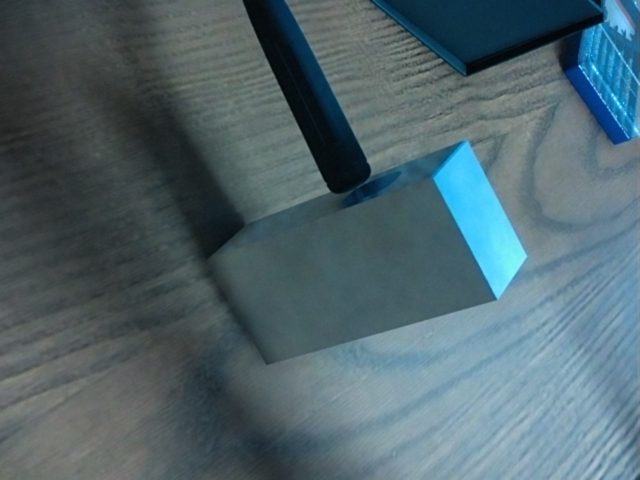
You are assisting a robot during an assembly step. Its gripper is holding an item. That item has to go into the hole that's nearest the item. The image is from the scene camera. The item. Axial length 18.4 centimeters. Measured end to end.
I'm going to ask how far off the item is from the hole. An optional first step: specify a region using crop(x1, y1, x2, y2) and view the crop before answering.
crop(240, 20, 460, 240)
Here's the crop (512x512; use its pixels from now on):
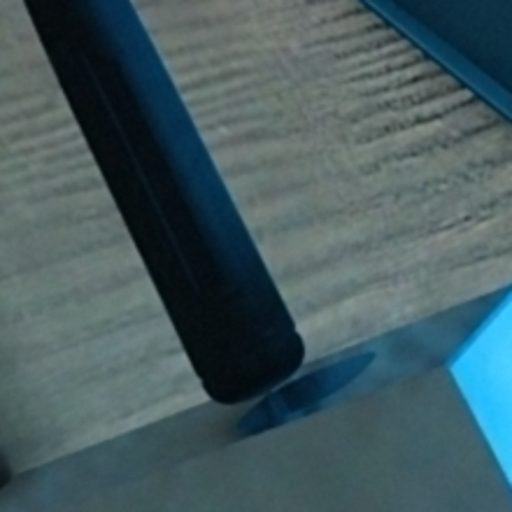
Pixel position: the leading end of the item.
(265, 390)
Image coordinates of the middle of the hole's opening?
(305, 390)
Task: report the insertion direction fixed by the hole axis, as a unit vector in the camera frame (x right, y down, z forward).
[0.48, 0.85, 0.22]
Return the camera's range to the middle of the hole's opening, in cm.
39.9 cm
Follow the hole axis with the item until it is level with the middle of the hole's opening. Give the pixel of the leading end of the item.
(272, 403)
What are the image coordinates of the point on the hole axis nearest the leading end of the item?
(298, 377)
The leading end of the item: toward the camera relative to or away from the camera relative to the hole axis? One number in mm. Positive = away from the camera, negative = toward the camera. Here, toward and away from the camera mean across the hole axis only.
3
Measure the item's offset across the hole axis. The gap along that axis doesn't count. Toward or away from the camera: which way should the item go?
Toward the camera
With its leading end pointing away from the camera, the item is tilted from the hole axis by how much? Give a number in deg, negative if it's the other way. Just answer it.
-21
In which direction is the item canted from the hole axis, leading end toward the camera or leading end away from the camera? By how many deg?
21 degrees toward
